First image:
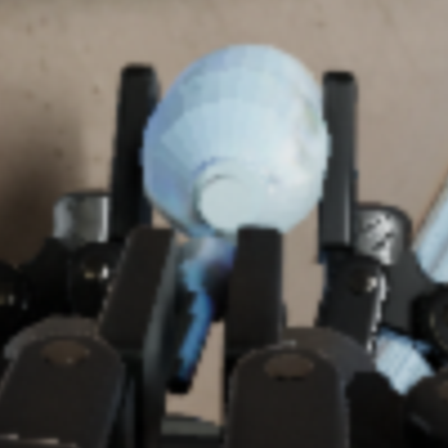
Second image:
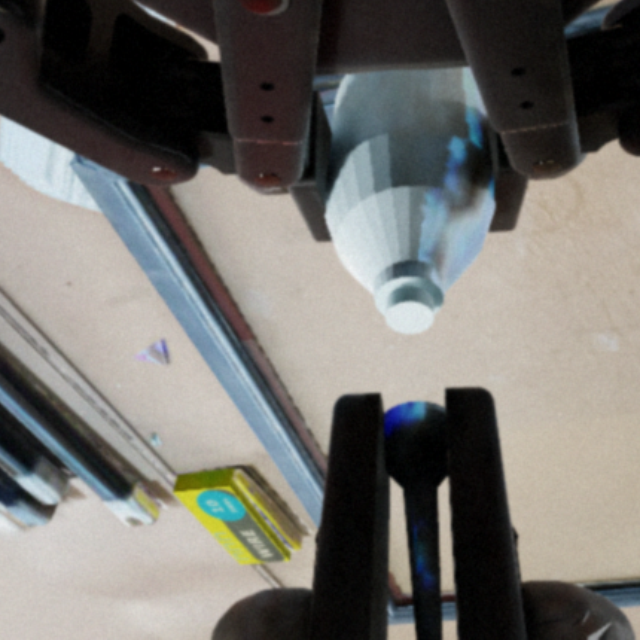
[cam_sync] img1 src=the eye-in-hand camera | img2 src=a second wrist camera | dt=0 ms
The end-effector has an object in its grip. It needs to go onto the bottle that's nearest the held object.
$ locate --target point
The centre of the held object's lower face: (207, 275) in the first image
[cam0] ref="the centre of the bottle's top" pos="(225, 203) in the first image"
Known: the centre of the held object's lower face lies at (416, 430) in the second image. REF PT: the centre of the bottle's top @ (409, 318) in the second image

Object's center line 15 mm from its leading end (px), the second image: (423, 521)
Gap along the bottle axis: 25.7 mm
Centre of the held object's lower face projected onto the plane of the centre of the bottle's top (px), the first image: (218, 224)
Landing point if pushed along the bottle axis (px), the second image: (414, 303)
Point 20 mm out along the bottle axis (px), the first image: (217, 240)
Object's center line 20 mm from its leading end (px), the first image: (189, 339)

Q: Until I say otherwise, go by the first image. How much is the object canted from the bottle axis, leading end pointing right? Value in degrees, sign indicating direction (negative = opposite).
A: +1

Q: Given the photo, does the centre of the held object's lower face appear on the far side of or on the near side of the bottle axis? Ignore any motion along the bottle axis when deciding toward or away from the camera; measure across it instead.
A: Far side

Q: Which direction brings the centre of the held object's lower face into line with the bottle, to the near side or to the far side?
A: Near side
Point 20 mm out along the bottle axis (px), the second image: (410, 412)

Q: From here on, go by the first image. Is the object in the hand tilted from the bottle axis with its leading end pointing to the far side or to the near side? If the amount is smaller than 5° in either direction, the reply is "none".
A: Near side

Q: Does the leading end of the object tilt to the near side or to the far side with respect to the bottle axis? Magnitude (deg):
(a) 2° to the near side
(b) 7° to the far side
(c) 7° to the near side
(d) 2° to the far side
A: c
